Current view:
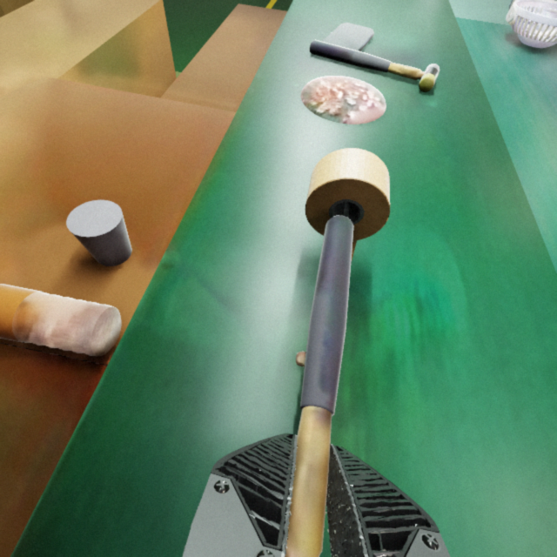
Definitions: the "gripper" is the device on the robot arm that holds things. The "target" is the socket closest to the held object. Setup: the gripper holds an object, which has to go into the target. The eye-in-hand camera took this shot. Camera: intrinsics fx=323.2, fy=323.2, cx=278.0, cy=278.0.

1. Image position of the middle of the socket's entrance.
[346, 213]

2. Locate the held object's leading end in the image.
[339, 224]

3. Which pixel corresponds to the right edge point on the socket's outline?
[360, 213]

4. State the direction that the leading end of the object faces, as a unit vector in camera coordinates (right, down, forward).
[0.20, -0.72, 0.66]

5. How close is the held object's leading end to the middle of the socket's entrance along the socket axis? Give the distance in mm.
9.3 mm

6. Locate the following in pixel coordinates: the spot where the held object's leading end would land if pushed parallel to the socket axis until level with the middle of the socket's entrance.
[340, 216]

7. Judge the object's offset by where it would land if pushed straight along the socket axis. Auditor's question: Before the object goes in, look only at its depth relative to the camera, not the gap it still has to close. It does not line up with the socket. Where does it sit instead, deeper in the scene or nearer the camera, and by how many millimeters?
Deeper in the scene, 3.3 mm

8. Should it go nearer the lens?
Yes

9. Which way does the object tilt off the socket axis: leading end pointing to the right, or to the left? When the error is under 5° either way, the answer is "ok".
ok

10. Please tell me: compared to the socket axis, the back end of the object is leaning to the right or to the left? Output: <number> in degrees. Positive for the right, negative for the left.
-1

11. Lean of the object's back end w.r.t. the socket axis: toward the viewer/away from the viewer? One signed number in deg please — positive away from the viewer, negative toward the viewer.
-7

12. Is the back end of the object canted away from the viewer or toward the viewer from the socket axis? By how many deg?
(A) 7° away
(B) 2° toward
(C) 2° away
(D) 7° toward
D

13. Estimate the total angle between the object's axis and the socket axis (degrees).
7°
